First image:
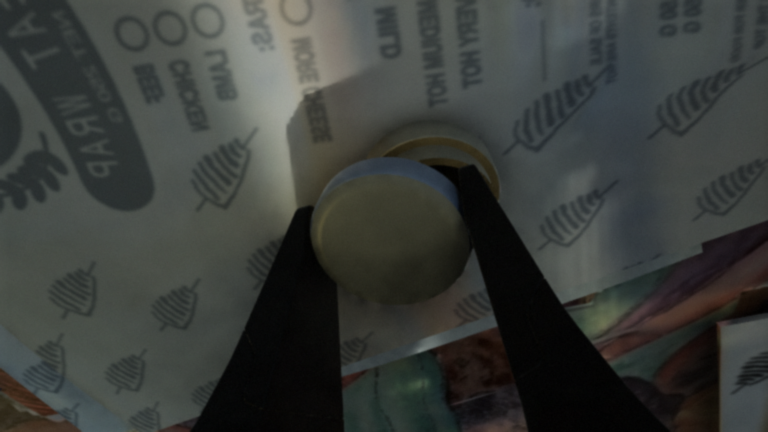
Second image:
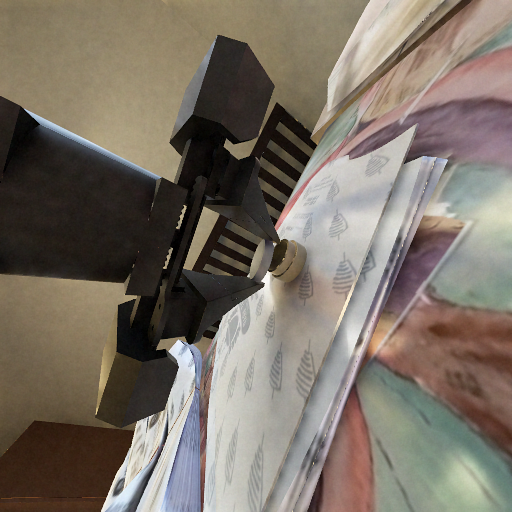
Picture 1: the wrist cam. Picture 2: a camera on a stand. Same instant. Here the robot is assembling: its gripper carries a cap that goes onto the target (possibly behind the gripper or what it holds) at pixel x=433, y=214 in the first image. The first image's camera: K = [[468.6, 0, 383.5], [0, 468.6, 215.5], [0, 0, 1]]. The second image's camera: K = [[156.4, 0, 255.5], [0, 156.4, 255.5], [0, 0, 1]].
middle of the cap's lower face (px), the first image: [392, 226]
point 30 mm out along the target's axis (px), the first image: [450, 295]
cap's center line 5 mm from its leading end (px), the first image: [390, 238]
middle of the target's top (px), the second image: [276, 255]
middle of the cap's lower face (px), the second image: [264, 261]
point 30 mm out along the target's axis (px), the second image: [248, 239]
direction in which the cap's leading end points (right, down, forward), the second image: [0.93, 0.32, 0.18]
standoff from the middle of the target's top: 0.0058 m
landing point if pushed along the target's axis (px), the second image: [270, 264]
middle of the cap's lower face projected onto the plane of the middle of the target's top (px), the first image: [391, 213]

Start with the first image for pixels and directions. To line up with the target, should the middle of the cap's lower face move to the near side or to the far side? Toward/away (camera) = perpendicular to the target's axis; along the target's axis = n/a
far side

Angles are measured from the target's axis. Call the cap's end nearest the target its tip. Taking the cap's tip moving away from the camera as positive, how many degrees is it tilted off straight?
4°

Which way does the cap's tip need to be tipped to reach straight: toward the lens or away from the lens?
Toward the lens, by 4°.

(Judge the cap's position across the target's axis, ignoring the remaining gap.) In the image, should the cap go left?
No

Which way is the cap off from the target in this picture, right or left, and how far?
Left, 10.8 mm

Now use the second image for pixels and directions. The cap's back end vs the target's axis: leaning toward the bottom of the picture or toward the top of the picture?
down

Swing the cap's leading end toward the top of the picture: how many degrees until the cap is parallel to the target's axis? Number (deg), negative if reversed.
-8

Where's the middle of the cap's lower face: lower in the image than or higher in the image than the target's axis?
lower

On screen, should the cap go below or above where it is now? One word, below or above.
above
